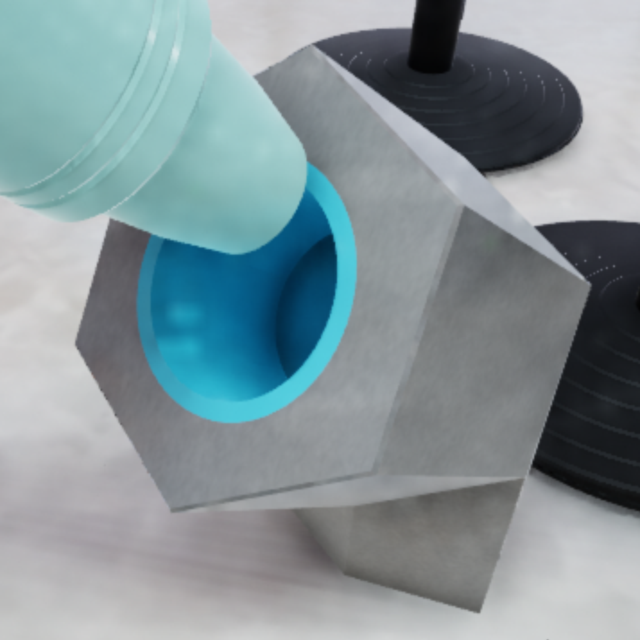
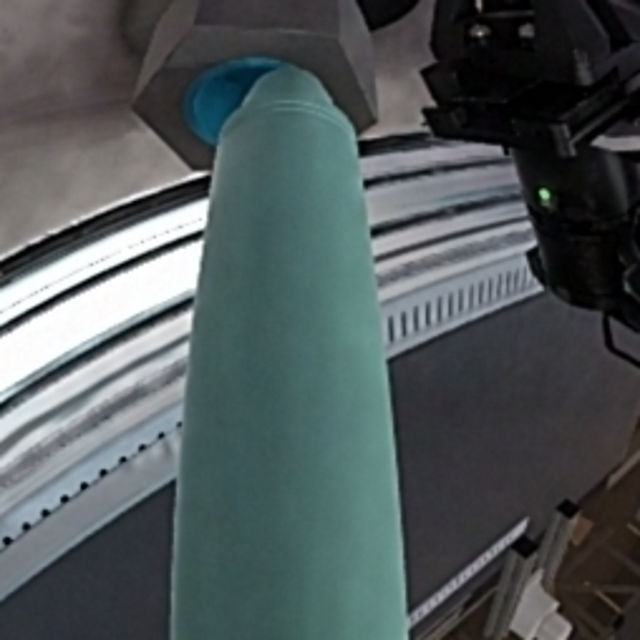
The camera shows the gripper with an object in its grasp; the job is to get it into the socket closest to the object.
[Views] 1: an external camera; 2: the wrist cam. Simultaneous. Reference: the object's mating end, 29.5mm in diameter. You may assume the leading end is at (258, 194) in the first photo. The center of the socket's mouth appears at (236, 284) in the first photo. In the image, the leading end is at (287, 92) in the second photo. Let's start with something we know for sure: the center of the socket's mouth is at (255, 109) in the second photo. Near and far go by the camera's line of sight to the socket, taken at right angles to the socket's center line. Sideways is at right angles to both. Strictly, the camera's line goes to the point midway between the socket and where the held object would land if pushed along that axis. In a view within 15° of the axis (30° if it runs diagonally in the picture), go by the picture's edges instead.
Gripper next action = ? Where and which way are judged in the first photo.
Tilt the object's tail end 7° down in the image and 5° closer to the camera, pivoting on its leading end. Move the object 12.0 mm down in the image and 0.8 mm farther from the camera. Then guide it straight in.
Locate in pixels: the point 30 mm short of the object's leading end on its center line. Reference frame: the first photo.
(80, 75)
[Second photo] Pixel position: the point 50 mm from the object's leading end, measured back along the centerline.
(285, 206)
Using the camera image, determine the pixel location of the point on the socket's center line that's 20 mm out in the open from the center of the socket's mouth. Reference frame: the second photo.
(250, 155)
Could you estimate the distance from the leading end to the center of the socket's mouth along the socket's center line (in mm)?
3.0 mm
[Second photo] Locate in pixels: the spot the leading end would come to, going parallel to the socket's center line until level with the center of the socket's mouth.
(288, 86)
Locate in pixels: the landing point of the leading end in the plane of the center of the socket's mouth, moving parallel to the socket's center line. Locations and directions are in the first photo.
(271, 200)
